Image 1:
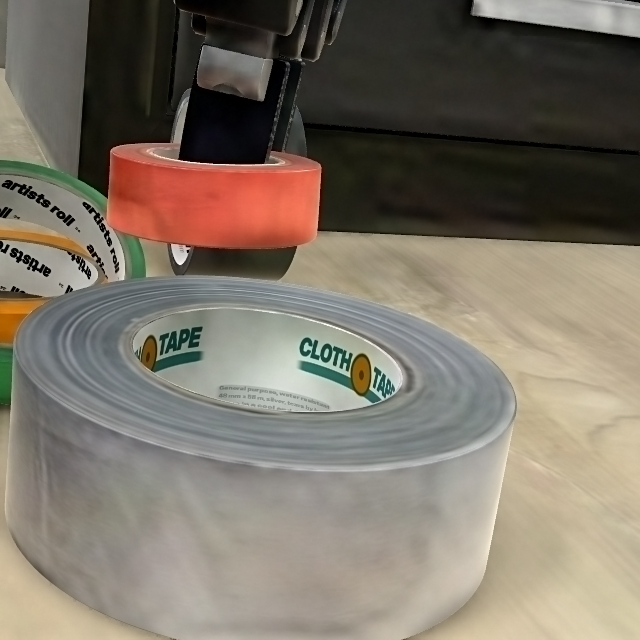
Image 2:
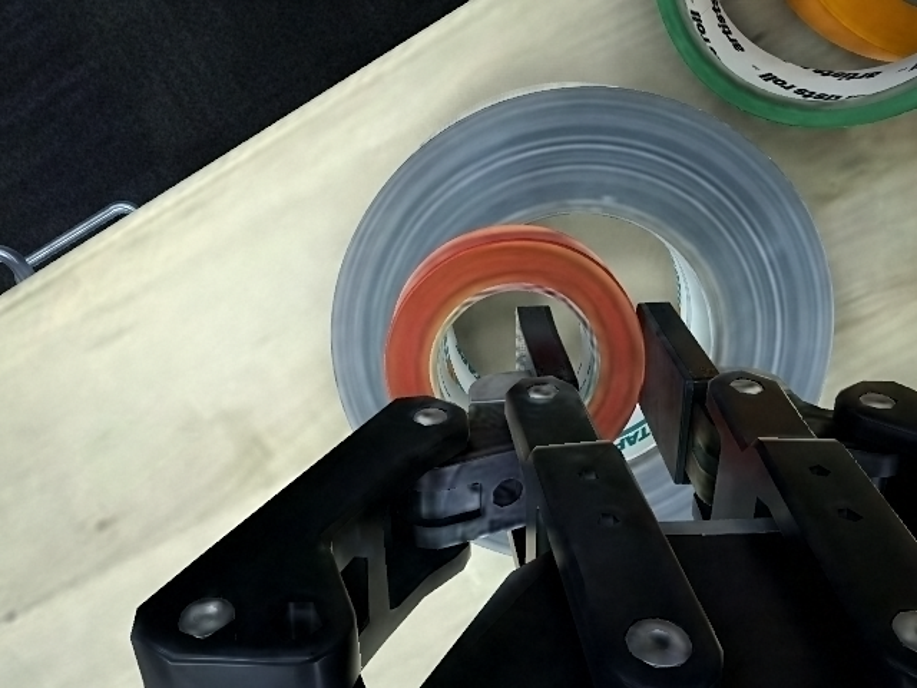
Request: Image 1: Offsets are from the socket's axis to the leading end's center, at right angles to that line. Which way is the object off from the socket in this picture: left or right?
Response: left
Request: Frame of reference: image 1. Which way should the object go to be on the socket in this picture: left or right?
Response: right
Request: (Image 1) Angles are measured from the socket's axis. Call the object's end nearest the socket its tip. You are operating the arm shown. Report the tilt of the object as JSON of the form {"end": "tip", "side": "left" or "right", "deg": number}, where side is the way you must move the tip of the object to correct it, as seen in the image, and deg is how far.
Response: {"end": "tip", "side": "left", "deg": 3}
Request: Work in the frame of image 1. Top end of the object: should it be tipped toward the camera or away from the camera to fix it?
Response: toward
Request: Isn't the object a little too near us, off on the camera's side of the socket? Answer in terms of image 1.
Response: Yes
